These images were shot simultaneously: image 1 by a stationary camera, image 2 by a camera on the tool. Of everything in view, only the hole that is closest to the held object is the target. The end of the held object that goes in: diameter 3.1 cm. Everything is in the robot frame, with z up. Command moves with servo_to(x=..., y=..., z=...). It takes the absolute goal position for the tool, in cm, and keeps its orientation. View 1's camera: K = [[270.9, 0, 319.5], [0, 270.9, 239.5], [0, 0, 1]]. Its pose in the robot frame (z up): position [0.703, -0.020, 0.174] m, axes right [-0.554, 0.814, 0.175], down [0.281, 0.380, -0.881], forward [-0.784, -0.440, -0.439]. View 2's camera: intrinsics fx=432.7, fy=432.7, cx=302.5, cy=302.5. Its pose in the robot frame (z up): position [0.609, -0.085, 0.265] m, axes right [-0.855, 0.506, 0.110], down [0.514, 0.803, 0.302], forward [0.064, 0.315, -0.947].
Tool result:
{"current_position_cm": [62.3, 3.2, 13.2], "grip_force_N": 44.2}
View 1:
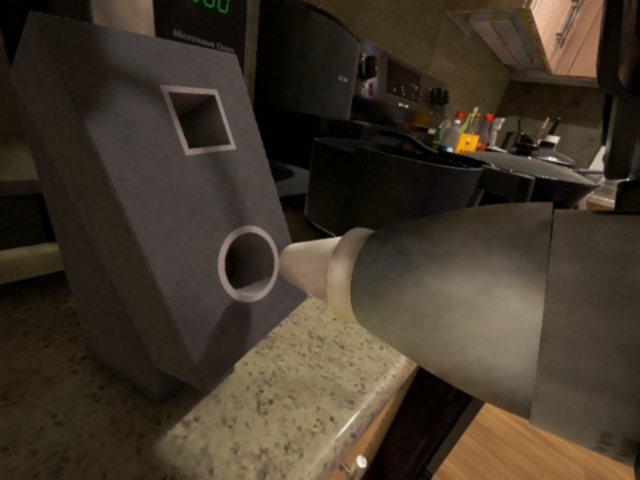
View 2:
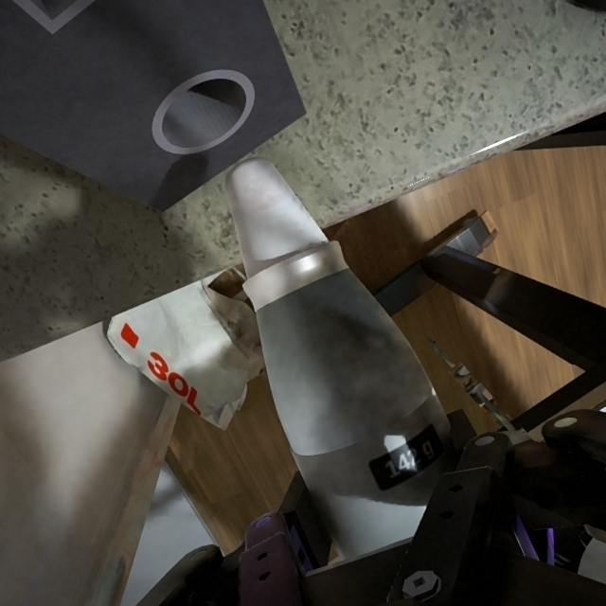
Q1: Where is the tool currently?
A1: [62.3, 3.2, 13.2]

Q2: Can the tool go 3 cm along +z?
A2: servo_to(x=62.3, y=3.2, z=16.2)

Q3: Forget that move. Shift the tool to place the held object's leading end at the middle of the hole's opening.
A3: servo_to(x=62.6, y=1.0, z=12.1)
